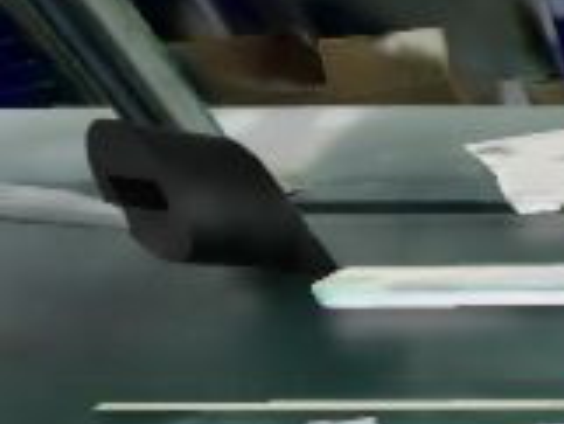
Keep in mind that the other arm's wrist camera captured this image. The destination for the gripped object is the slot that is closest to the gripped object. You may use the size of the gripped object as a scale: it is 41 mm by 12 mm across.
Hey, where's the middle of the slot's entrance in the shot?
[138, 193]

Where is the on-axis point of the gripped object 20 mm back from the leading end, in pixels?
[43, 206]

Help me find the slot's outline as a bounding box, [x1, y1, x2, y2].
[108, 175, 168, 211]

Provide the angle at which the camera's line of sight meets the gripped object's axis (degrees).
65

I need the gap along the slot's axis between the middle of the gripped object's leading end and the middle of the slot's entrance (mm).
27

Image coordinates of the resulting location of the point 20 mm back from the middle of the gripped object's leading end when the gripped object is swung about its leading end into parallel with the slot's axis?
[43, 206]

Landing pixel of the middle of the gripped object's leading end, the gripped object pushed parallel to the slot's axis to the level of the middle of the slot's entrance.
[165, 217]

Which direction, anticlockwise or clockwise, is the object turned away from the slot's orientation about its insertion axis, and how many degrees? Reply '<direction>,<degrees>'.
clockwise,8

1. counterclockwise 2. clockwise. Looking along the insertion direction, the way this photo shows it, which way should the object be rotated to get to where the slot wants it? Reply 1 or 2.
1

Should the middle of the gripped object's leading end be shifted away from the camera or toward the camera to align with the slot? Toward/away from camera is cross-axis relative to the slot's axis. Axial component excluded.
away
